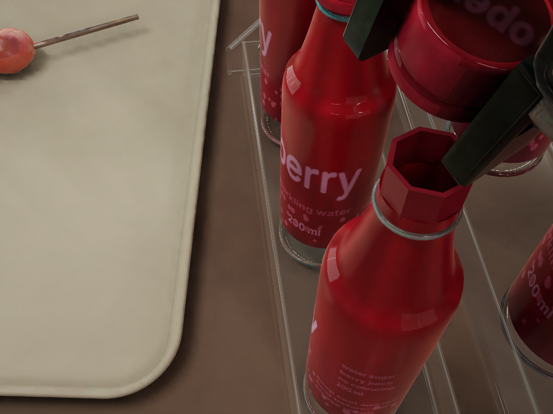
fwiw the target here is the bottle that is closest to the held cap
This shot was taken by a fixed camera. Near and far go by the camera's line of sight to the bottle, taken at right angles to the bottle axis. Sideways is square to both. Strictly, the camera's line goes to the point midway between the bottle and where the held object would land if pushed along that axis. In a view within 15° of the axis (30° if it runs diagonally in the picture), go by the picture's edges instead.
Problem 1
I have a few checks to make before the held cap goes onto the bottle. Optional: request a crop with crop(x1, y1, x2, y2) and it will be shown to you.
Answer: crop(223, 0, 553, 330)
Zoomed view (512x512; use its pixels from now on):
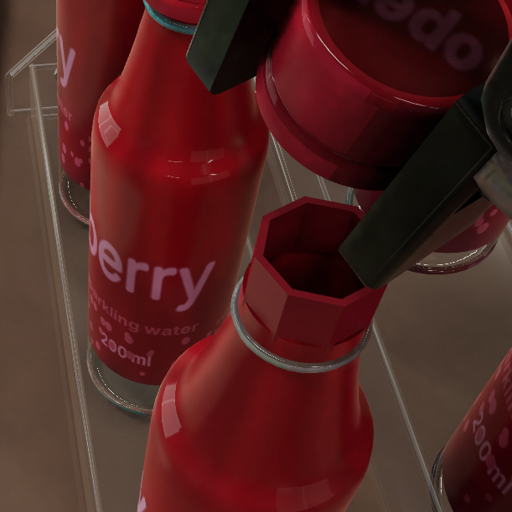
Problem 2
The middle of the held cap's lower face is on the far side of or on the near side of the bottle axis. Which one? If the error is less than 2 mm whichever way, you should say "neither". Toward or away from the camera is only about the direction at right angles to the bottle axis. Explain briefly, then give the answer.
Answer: Bottom at [357, 99], bottle at [323, 249]
Gap along the axis ≈ 36.1 mm
Pushed straight on, it lands at [305, 260]
Its miss has a component of 15.7 px to the near side
Scale that way ≈ 4.52 px/mm
Offset = 15.7 / 4.52 = 3.5 mm
Answer: Near side
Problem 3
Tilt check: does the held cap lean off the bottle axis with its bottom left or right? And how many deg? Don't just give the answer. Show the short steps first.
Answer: Bottom at [357, 99]
10 mm back along its center line: [388, 53]
If it were straight, that would be at [376, 41]
The difference has a component of 14.9 px right
At about 7.89 px/mm, that's 14.9 / 7.89 = 1.9 mm
Its top leans asin(1.9 / 10) = 11° that way, so its bottom points left
Answer: Left, 11°
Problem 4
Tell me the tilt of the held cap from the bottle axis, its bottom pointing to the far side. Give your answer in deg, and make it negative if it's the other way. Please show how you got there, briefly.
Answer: Bottom at [357, 99]
10 mm back along its center line: [388, 53]
If it were straight, that would be at [376, 41]
The difference has a component of 6.5 px to the near side
At about 5.01 px/mm, that's 6.5 / 5.01 = 1.3 mm
Its top leans asin(1.3 / 10) = 7° that way, so its bottom points to the far side
Answer: 7
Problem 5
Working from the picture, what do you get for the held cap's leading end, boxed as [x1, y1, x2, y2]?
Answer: [255, 16, 457, 190]
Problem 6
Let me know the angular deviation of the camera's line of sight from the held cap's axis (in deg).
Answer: 43°
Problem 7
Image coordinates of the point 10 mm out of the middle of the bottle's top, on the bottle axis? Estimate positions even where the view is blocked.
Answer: [336, 210]
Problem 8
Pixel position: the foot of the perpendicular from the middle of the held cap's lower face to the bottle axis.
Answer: [379, 88]
